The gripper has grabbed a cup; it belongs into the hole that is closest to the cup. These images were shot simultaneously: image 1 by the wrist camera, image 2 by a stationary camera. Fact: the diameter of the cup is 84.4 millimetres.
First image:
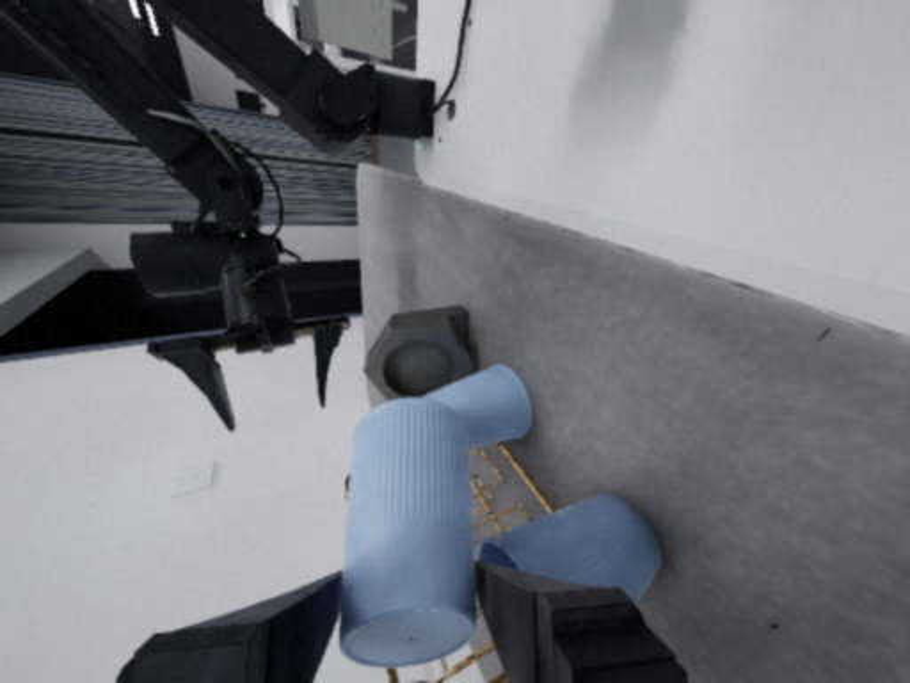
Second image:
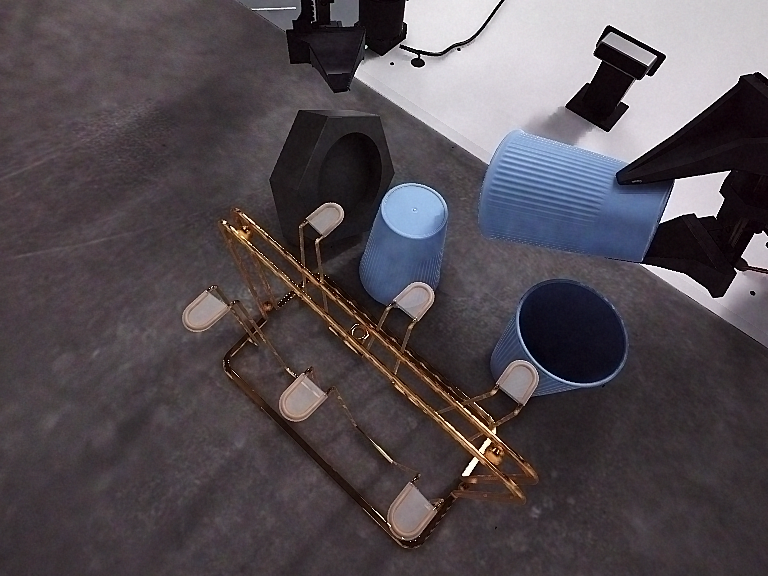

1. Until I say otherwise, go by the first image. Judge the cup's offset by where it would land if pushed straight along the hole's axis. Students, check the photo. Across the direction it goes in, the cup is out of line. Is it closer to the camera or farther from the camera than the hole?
Closer

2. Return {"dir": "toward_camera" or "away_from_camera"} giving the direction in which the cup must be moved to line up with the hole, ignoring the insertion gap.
{"dir": "away_from_camera"}

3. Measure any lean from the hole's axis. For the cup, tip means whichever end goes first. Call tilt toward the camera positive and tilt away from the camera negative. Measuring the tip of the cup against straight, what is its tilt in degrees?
-3.1°

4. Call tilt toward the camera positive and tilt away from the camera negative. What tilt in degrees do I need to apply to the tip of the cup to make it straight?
+3.1°

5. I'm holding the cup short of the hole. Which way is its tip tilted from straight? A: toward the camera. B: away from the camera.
B

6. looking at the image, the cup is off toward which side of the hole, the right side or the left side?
the left side

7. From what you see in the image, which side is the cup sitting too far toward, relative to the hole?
The left
